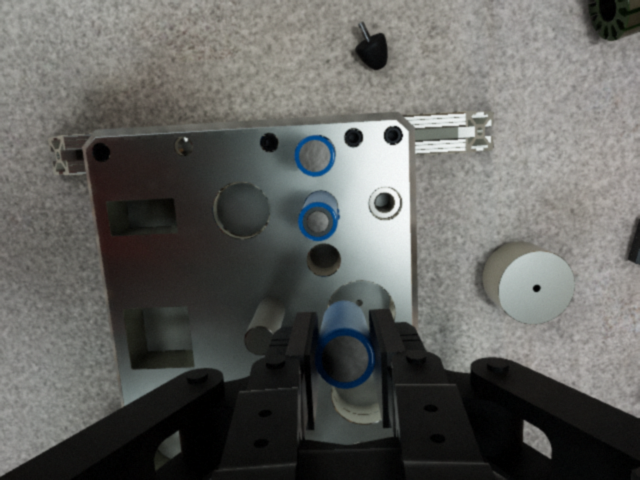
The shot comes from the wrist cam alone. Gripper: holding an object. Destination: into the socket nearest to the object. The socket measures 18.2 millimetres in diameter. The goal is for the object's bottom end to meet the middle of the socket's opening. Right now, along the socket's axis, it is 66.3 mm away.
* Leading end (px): (344, 321)
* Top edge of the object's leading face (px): (344, 300)
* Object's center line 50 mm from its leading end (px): (344, 348)
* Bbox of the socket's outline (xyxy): [307, 244, 339, 275]
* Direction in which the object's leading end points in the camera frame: [0.05, 0.00, 1.00]
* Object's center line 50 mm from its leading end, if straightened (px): (348, 377)

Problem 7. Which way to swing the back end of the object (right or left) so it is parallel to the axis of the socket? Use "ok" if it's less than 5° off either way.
ok

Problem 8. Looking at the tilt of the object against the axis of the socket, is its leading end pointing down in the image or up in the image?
Down

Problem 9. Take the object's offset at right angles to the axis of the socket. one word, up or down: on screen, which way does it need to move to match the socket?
up

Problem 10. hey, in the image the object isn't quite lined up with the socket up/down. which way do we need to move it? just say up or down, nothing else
up
